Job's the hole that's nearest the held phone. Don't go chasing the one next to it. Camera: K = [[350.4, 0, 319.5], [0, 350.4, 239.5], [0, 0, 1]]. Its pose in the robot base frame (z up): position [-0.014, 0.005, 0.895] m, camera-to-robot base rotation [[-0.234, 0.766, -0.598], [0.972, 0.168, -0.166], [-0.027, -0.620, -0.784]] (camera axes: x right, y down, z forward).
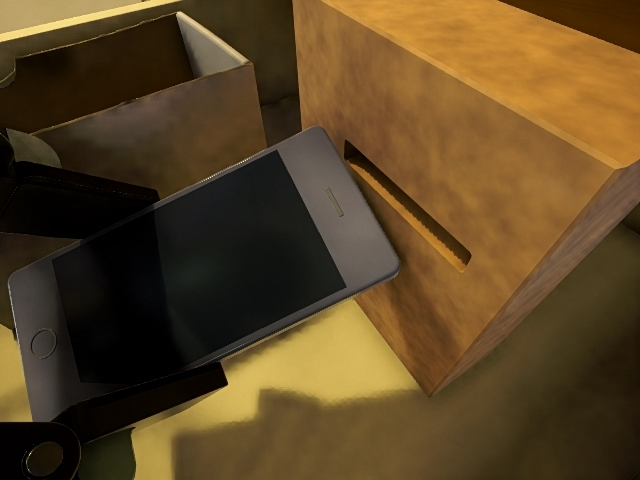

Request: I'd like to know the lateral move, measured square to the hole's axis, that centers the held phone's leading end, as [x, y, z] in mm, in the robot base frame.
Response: [6.4, 6.3, 3.0]
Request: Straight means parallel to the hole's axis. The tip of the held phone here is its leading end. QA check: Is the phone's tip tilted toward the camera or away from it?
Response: The tip is tilted 17.8° toward the camera.
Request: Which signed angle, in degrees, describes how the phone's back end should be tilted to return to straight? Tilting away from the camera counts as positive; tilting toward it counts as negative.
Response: -17.8°
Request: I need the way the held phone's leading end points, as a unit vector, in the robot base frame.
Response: [-0.55, 0.80, 0.25]
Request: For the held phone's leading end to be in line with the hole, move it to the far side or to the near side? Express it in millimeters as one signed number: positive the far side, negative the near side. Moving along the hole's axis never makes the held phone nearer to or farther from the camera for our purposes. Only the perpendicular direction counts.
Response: -7.8
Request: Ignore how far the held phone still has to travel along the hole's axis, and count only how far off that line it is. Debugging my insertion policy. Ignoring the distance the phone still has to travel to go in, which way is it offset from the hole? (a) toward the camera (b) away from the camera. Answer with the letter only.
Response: b
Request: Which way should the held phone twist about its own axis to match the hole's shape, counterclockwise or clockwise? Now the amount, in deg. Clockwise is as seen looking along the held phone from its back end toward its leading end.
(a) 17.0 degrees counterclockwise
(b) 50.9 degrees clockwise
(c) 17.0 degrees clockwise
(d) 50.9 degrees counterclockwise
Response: a
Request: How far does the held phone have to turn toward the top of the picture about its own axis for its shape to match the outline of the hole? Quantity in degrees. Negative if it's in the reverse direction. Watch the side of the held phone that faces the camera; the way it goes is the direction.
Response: 17.0
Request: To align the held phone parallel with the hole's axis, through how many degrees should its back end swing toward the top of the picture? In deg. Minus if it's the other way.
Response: 0.7
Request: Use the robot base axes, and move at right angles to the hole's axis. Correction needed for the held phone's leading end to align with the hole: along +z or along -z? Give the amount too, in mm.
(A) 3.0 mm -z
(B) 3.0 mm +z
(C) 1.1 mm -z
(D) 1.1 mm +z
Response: B
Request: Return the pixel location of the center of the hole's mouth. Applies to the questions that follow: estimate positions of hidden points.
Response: [396, 198]
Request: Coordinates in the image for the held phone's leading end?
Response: [361, 194]
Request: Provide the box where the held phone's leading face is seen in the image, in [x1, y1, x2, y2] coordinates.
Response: [323, 122, 404, 272]
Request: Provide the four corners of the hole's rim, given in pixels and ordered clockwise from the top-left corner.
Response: [344, 137], [472, 254], [462, 274], [343, 159]
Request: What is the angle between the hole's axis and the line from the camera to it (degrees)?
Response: 58.3
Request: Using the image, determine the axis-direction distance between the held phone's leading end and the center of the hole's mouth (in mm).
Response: 5.5
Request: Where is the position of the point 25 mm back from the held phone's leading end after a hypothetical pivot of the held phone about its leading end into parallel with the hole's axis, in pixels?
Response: [286, 229]
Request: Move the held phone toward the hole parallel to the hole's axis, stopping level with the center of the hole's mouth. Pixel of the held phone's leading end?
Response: [376, 187]
